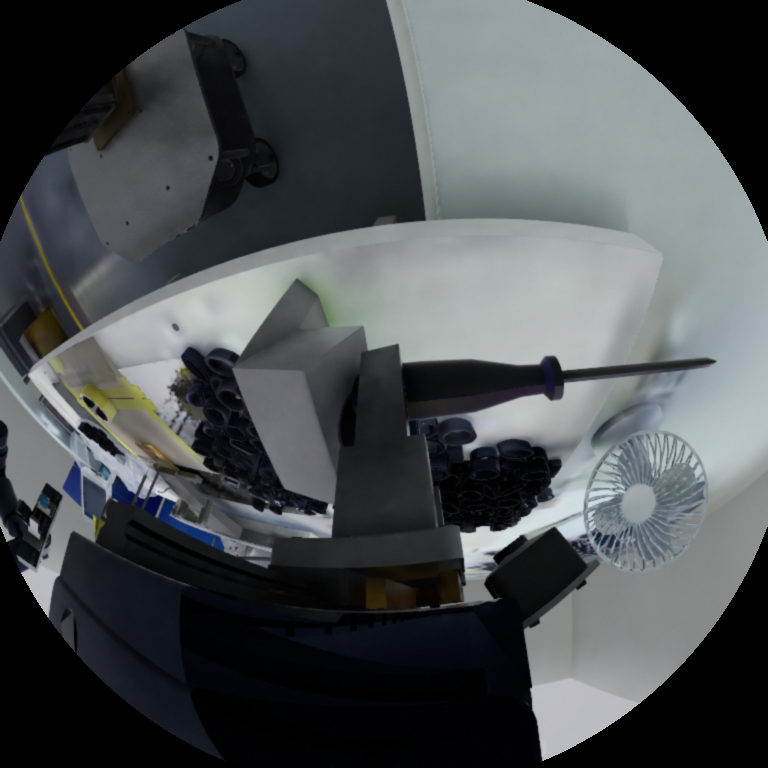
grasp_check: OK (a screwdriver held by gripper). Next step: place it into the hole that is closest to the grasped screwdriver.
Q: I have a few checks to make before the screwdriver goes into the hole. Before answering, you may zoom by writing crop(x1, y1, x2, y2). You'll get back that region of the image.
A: crop(300, 270, 600, 570)
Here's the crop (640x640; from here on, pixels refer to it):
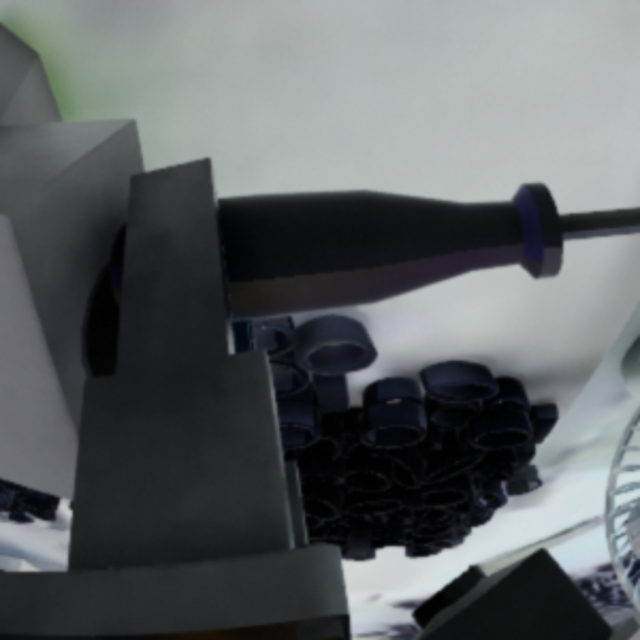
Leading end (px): (128, 268)
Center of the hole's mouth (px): (121, 323)
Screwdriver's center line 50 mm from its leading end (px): (358, 249)
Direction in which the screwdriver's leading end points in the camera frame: [-0.94, 0.09, 0.33]
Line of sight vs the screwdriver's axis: 66 deg
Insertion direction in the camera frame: [-0.92, -0.05, 0.38]
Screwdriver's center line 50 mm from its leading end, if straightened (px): (357, 285)
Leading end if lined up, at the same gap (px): (126, 323)
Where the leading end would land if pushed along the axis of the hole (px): (123, 267)

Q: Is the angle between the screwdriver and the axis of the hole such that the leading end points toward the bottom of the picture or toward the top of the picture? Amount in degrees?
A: Down, 8 deg

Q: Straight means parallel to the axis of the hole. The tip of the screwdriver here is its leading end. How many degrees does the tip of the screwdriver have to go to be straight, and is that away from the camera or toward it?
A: 2°, away from the camera

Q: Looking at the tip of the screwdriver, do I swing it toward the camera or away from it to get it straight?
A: Away

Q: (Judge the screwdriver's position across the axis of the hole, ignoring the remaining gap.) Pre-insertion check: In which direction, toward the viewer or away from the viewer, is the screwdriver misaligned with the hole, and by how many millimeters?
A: Toward the viewer, 1.6 mm
